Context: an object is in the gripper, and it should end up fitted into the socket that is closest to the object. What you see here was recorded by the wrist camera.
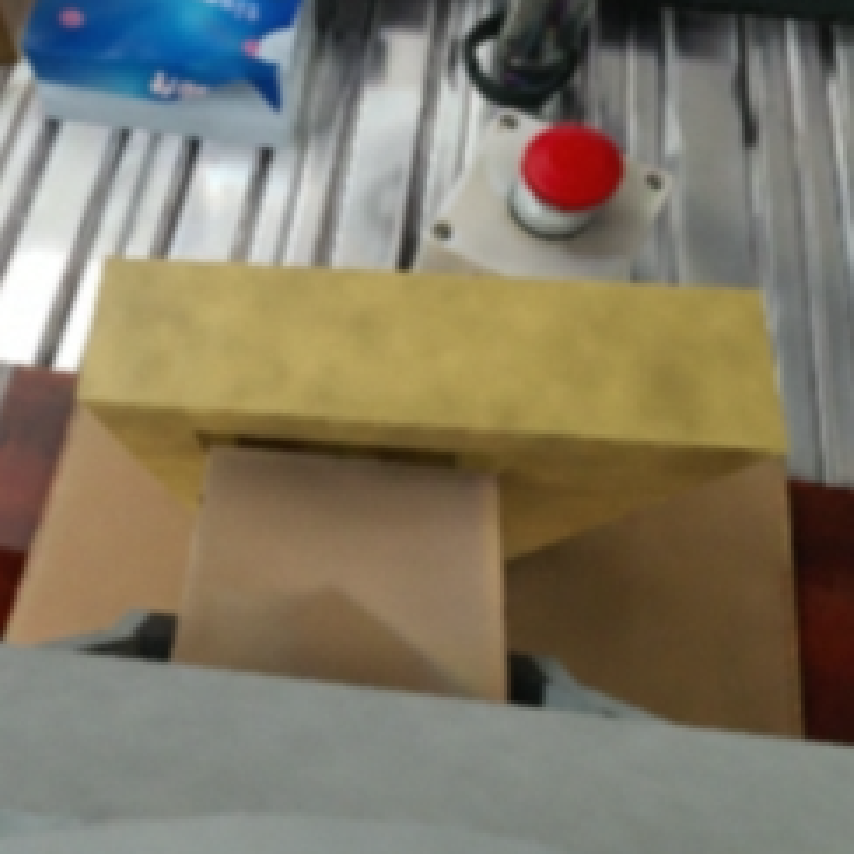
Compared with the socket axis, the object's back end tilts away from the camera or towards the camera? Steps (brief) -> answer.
If it were straight, the object would be seen about 79° from end-on
It's seen about 71° from end-on
Its back end leans 79 - 71 = 8° towards the camera, so its leading end points away from the camera
=> Towards

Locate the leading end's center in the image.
x=344, y=503

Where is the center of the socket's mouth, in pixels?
x=344, y=478

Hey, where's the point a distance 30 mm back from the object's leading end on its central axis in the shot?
x=334, y=634

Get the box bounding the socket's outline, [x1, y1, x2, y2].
[193, 431, 518, 513]

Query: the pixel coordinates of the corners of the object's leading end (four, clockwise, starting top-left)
x=209, y=442, x=501, y=470, x=446, y=549, x=236, y=525

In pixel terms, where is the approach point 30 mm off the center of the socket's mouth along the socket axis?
x=336, y=613

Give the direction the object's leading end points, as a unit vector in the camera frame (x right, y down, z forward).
[0.13, -0.87, 0.47]

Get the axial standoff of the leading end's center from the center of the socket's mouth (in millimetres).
4.7 mm

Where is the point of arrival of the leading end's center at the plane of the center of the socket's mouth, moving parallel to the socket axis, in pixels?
x=345, y=484

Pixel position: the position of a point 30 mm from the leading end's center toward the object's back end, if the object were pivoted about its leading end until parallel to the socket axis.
x=337, y=636
